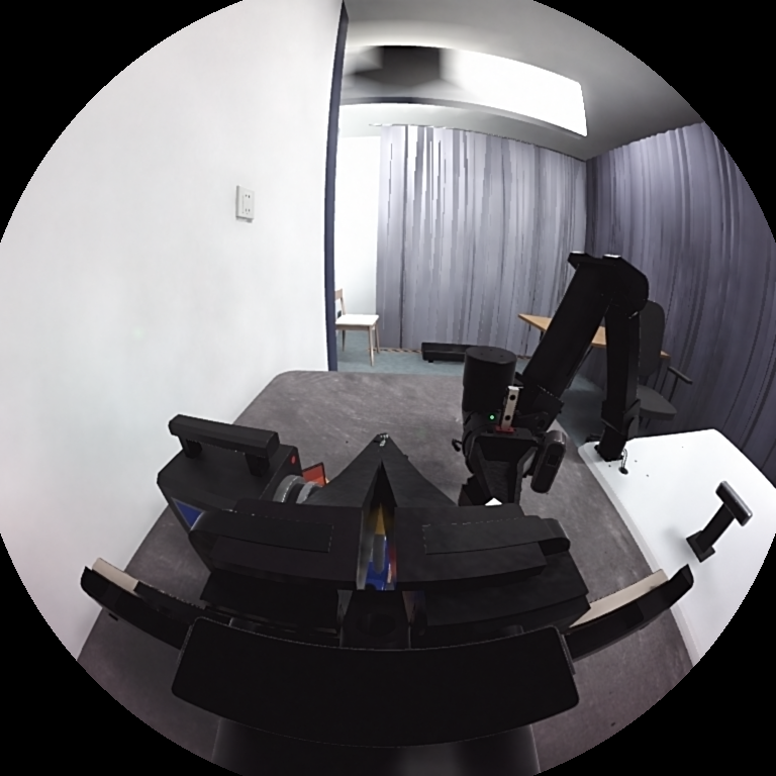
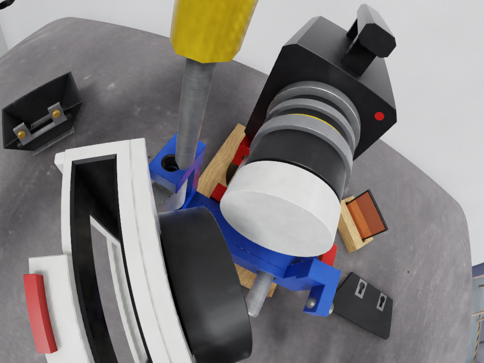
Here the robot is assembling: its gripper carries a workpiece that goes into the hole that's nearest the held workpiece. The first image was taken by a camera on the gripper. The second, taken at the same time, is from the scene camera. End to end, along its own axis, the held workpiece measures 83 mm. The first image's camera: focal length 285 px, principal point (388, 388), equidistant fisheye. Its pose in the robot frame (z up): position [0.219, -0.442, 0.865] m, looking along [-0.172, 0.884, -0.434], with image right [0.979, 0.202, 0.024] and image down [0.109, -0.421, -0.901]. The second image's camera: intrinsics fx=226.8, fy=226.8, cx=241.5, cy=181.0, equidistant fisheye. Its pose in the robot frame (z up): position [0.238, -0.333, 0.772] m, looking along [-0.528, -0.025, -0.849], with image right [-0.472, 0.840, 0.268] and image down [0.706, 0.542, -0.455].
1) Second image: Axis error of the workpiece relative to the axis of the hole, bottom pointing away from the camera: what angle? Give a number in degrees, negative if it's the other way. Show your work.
If it were straight, the workpiece would be seen about 31° from end-on
It's seen about 30° from end-on
Its rear end leans 31 - 30 = 1° closer to the camera, so its bottom points farther from the camera
=> 1

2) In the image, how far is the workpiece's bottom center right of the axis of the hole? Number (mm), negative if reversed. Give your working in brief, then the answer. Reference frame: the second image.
Bottom at (183, 166), hole at (171, 162)
Gap along the axis ≈ 11.6 mm
Pushed straight in, it lands at (182, 180)
Its miss has a component of 12.0 px right
Scale that way ≈ 2.27 px/mm
Offset = 12.0 / 2.27 = 5.3 mm
=> 5.3

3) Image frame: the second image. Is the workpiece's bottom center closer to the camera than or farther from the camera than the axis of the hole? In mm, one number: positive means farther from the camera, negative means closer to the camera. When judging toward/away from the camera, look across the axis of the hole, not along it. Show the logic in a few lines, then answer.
The second image: bottom at (183, 166), hole at (171, 162)
The first image: bottom at (378, 571), hole at (369, 589)
Let g be the gap along the axis, d the offset away from the second image's camera, and s the offset to the right in the second image
s ≈ 5.3 mm
In the second image it looks -1.2 mm out along the axis: 0.53 g + 0.85 d - 0.04 s = -1.2
In the first image it looks 6.3 mm across the axis (right is positive): -0.95 d - 0.31 s = 6.3
Solving: g = 11.5 mm, d = -8.4 mm
=> -8.4

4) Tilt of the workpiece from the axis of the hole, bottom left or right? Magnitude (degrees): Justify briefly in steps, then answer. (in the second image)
Bottom at (183, 166)
50 mm back along its center line: (203, 49)
If it were straight, that would be at (200, 47)
The difference has a component of 3.1 px right
At about 4.64 px/mm, that's 3.1 / 4.64 = 0.7 mm
Its rear end leans asin(0.7 / 50) = 1° that way, so its bottom points left
=> 1° left

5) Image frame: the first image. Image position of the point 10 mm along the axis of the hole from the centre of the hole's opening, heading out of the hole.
(368, 583)

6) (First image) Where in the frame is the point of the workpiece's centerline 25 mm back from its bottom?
(378, 550)

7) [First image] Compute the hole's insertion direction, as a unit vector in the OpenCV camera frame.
[-0.02, 0.90, 0.43]

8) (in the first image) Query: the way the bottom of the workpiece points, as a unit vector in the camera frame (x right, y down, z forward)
[-0.03, 0.91, 0.42]

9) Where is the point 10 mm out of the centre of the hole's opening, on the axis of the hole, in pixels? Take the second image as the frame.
(171, 149)

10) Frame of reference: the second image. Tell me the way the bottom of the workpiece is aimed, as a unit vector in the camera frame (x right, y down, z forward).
[-0.28, 0.44, 0.85]

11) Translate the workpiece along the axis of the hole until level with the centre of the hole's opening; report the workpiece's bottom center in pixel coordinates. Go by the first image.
(378, 578)
